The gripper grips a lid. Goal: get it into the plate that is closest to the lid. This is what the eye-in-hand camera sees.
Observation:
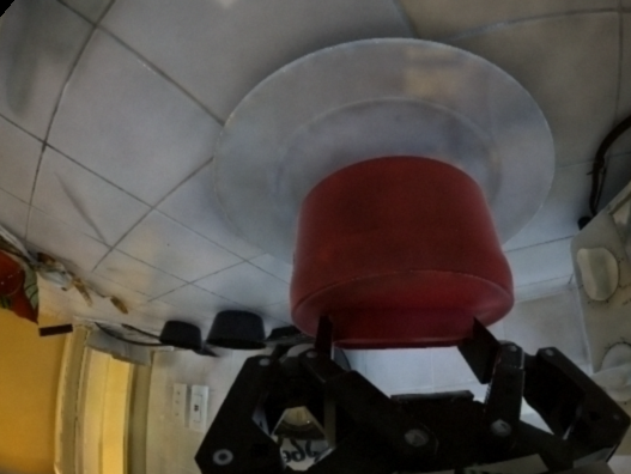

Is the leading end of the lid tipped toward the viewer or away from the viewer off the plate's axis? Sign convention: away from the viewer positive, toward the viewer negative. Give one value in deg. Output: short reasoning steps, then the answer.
If it were straight, the lid would be seen about 56° from end-on
It's seen about 55° from end-on
Its rear end leans 56 - 55 = 1° toward the viewer, so its leading end points away from the viewer
Answer: 1

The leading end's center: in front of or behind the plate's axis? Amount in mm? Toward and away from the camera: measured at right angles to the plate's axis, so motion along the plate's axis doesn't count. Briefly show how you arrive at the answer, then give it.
Leading end at (393, 227), plate at (388, 206)
Gap along the axis ≈ 9.6 mm
Pushed straight in, it lands at (392, 215)
Its miss has a component of 8.5 px away from the viewer
Scale that way ≈ 0.96 px/mm
Offset = 8.5 / 0.96 = 8.9 mm
Answer: behind, 8.9 mm

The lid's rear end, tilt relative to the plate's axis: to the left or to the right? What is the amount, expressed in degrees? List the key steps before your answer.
Leading end at (393, 227)
50 mm back along its center line: (400, 302)
If it were straight, that would be at (399, 303)
The difference has a component of 0.9 px to the right
At about 1.83 px/mm, that's 0.9 / 1.83 = 0.5 mm
Its rear end leans asin(0.5 / 50) = 1° that way, so its leading end points to the left
Answer: right, 1°

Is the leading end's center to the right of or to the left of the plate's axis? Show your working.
Leading end at (393, 227), plate at (388, 206)
Gap along the axis ≈ 9.6 mm
Pushed straight in, it lands at (392, 215)
Its miss has a component of 3.5 px to the right
Scale that way ≈ 1.6 px/mm
Offset = 3.5 / 1.6 = 2.2 mm
Answer: right

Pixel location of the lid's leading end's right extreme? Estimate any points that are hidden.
(485, 221)

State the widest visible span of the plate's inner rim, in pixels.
329 px

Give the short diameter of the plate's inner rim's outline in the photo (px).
223 px

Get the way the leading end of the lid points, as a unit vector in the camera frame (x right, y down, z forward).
[0.00, -0.91, 0.41]

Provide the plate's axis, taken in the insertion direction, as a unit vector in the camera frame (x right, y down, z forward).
[0.01, -0.92, 0.39]

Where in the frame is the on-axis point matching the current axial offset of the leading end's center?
(389, 219)
